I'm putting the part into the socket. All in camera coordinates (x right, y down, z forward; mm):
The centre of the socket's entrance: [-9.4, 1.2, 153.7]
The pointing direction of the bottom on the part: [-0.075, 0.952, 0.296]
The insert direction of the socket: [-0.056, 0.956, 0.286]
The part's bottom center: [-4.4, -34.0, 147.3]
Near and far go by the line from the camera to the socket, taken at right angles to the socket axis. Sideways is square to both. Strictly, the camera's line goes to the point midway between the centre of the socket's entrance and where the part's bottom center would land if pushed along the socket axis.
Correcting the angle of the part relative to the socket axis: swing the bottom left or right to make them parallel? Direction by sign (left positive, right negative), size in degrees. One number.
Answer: -1

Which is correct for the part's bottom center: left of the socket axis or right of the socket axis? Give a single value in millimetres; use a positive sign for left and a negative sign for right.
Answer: -3.2

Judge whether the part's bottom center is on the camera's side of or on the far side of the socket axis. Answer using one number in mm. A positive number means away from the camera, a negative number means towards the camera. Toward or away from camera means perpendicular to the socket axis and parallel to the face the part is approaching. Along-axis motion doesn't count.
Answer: 3.9

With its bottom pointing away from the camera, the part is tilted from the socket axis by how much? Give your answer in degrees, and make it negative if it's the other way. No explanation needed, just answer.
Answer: 1
